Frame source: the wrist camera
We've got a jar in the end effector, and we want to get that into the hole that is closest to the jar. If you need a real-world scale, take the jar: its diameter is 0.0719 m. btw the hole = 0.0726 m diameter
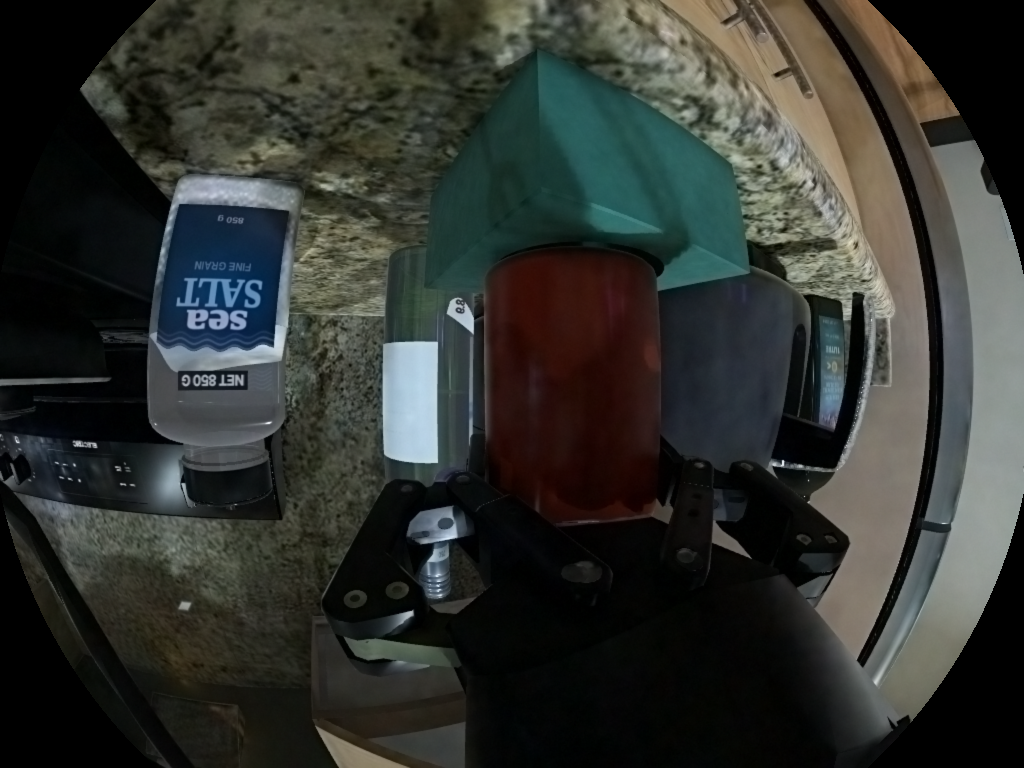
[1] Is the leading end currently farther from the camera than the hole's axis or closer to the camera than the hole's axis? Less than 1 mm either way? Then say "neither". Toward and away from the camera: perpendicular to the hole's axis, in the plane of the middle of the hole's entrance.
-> closer

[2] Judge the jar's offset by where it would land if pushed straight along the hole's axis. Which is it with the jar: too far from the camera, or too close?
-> Too close to the camera, 4.3 mm.

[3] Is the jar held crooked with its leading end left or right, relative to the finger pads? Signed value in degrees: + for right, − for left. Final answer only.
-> 0

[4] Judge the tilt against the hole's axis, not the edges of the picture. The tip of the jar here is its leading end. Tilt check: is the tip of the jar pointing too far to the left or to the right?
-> left
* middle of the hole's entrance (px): [580, 271]
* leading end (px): [569, 271]
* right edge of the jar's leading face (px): [650, 271]
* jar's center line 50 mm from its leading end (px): [572, 391]
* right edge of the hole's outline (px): [662, 273]
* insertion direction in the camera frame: [0.01, -1.00, -0.03]
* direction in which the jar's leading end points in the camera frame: [-0.01, -1.00, -0.02]
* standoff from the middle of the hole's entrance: 1.5 mm
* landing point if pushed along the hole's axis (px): [569, 268]
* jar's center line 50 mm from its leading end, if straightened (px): [569, 391]
